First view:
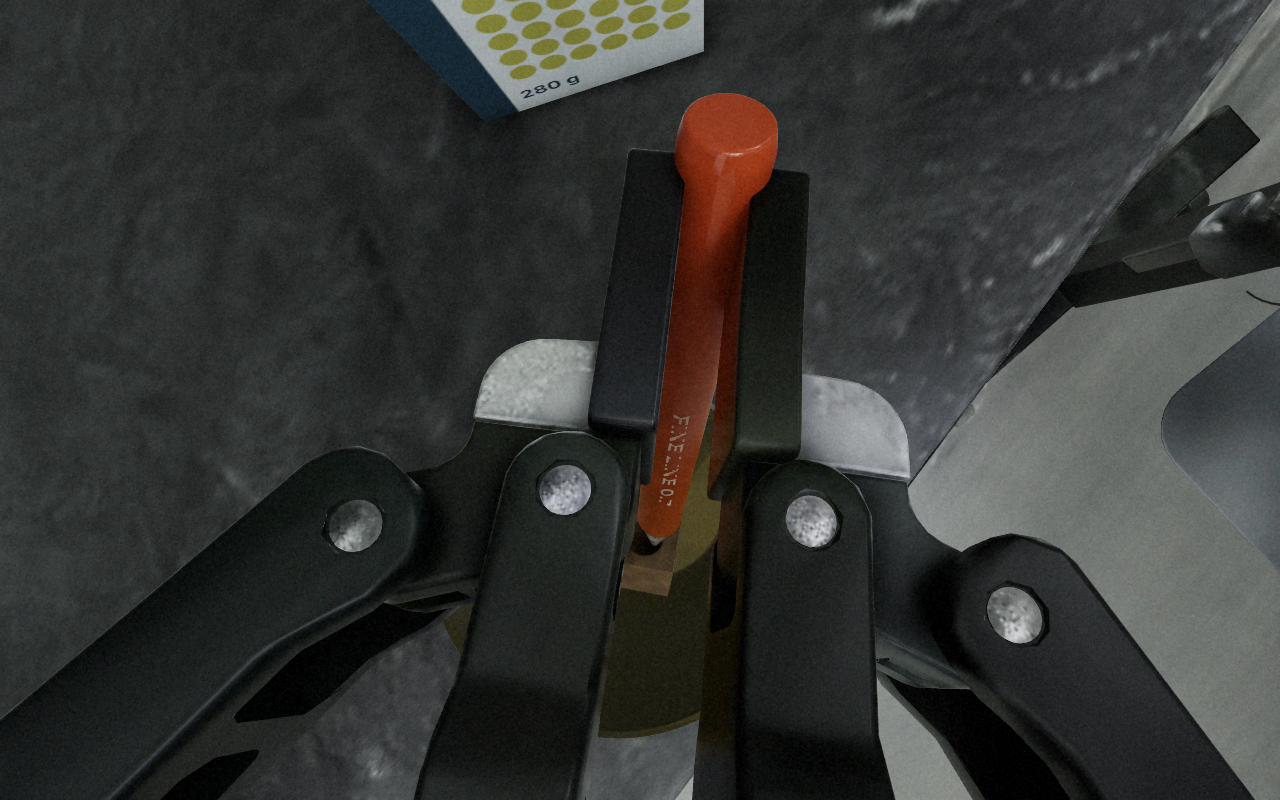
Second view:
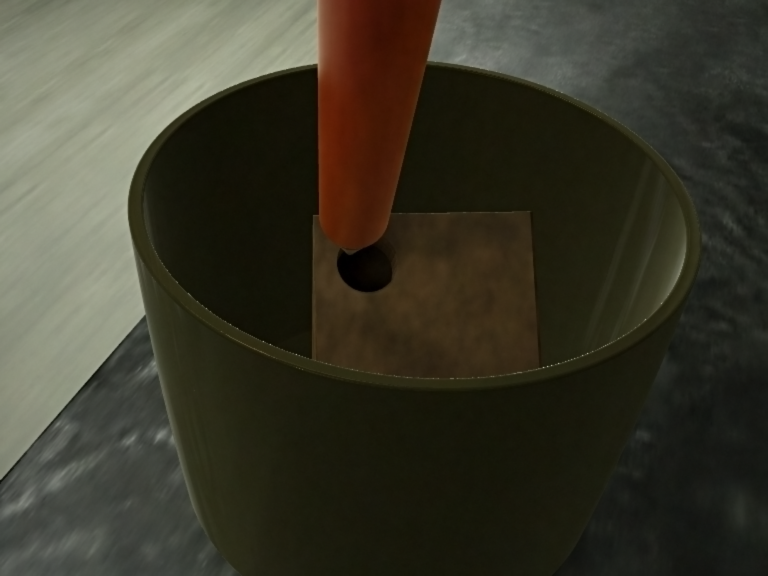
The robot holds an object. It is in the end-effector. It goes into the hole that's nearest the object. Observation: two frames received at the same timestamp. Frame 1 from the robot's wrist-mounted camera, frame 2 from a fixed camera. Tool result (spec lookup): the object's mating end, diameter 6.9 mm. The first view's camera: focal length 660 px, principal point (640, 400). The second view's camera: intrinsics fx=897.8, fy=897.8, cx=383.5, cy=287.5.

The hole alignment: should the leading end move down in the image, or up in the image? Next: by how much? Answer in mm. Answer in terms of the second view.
down, 2 mm
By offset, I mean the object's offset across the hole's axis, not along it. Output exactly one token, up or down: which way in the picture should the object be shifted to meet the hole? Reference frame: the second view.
down
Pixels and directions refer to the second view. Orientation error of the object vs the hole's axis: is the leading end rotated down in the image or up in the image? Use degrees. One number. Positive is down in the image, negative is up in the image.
5
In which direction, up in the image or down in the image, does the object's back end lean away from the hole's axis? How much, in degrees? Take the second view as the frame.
up, 5°
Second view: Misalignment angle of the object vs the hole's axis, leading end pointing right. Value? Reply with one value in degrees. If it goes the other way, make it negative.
1
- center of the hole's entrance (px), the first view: (644, 537)
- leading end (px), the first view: (654, 543)
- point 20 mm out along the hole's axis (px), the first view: (647, 507)
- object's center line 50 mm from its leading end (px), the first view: (666, 476)
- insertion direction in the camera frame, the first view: [-0.05, 0.58, 0.81]
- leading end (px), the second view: (349, 251)
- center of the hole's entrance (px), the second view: (367, 262)
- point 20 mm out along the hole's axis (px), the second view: (374, 242)
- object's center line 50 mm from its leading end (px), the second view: (360, 157)
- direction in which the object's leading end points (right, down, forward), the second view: [-0.07, 0.23, 0.97]
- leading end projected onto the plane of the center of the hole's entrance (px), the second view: (349, 252)
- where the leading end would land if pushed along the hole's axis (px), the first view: (654, 545)
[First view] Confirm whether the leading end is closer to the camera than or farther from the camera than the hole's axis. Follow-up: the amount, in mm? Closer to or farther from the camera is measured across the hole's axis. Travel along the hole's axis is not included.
closer, 2 mm
